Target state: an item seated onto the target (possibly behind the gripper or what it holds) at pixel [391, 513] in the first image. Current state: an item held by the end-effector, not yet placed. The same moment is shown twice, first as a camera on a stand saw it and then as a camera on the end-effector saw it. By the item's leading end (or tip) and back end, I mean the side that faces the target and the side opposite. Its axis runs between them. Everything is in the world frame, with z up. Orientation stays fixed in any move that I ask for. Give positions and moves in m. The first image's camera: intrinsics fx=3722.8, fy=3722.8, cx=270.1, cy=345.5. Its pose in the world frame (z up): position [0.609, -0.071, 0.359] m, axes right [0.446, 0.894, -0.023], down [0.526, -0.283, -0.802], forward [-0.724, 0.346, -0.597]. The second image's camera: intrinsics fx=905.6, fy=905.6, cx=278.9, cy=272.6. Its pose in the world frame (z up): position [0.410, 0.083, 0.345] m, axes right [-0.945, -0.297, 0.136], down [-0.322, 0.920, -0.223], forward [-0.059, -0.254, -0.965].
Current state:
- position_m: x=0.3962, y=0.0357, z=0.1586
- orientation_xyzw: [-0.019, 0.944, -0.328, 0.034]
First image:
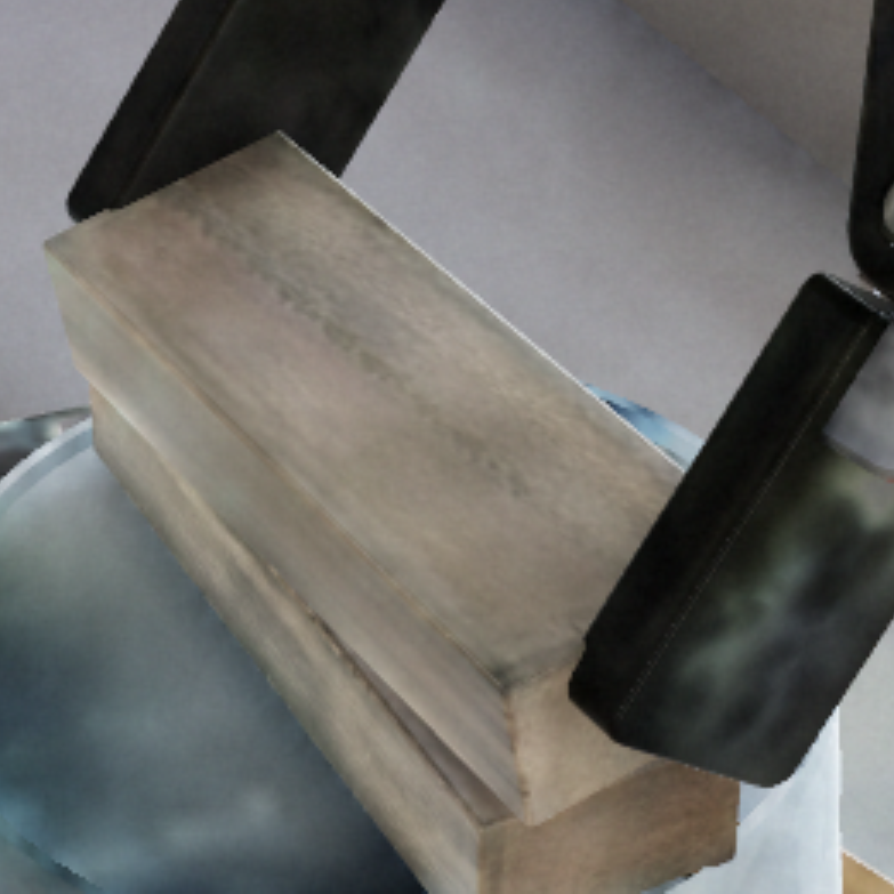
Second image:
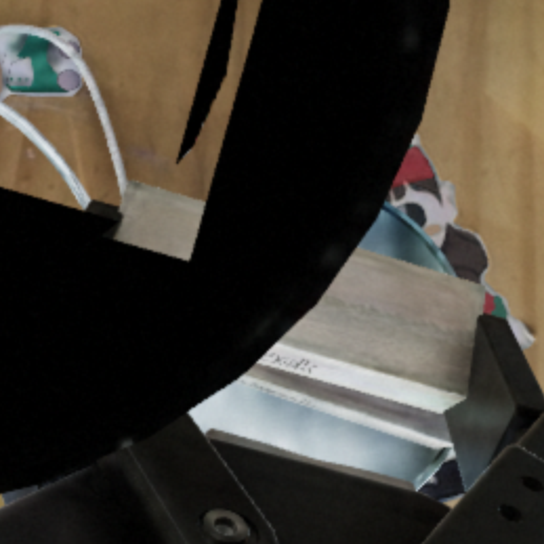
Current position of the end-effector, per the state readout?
x=0.3962, y=0.0357, z=0.1586
